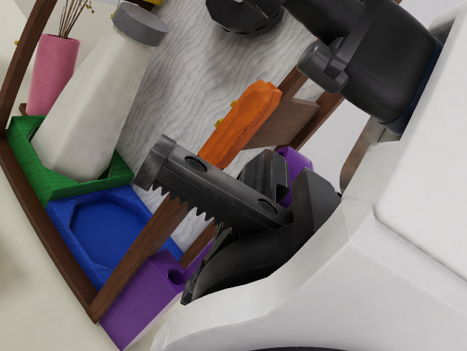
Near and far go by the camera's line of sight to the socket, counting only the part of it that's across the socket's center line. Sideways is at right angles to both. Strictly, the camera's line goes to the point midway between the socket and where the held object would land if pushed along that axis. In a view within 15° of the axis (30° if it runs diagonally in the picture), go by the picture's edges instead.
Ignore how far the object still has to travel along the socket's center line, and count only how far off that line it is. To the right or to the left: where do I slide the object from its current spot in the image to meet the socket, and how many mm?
To the left, 5.8 mm

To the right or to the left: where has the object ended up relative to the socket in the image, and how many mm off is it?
To the right, 5.8 mm

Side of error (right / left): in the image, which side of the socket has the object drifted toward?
Right

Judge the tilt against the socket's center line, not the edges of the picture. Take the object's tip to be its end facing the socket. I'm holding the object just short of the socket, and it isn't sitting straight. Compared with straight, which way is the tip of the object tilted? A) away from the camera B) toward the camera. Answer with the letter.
A

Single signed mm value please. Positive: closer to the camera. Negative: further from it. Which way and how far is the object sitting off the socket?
-2.8

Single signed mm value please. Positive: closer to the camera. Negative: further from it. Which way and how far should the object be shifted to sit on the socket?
2.8
